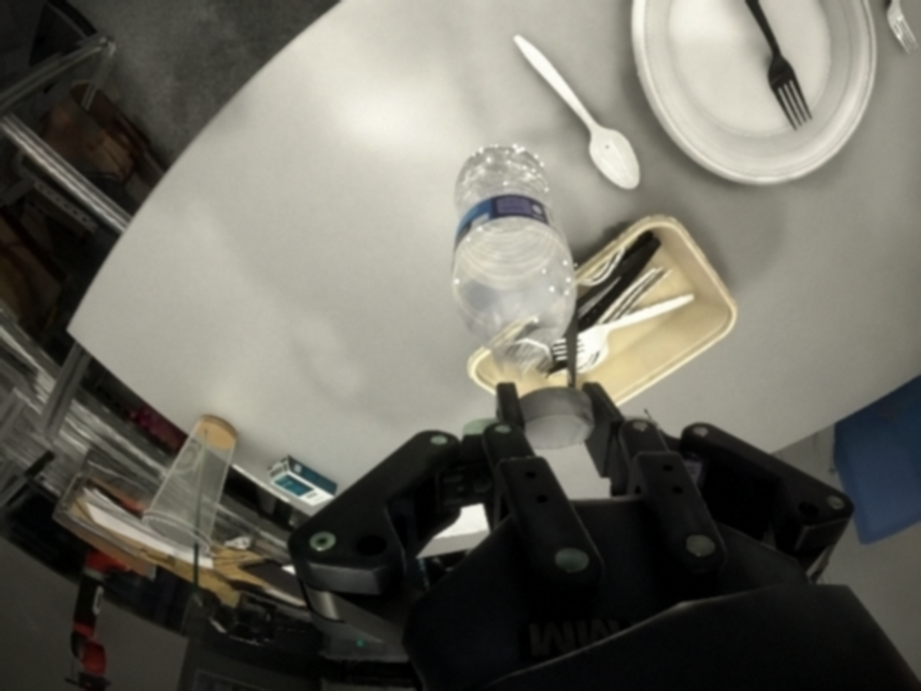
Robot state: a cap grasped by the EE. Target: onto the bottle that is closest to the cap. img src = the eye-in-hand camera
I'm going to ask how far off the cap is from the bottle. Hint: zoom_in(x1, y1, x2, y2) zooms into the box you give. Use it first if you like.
zoom_in(450, 270, 620, 440)
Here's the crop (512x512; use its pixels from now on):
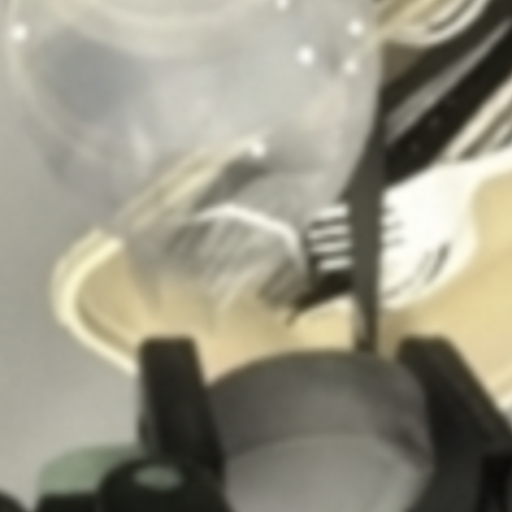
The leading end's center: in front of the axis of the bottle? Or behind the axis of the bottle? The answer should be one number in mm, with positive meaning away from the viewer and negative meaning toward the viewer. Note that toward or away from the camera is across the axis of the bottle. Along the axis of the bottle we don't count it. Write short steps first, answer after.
Leading end at (304, 406), bottle at (219, 274)
Gap along the axis ≈ 20.6 mm
Pushed straight on, it lands at (287, 290)
Its miss has a component of 24.8 px away from the viewer
Scale that way ≈ 5.31 px/mm
Offset = 24.8 / 5.31 = 4.7 mm
Final answer: 4.7
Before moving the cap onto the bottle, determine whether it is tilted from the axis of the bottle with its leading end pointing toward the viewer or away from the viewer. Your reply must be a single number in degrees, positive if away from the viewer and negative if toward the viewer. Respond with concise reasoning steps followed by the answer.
If it were straight, the cap would be seen about 51° from end-on
It's seen about 62° from end-on
Its tail end leans 62 - 51 = 11° away from the viewer, so its leading end points toward the viewer
Final answer: -11
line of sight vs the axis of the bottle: 44°
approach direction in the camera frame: [0.03, -0.67, 0.74]
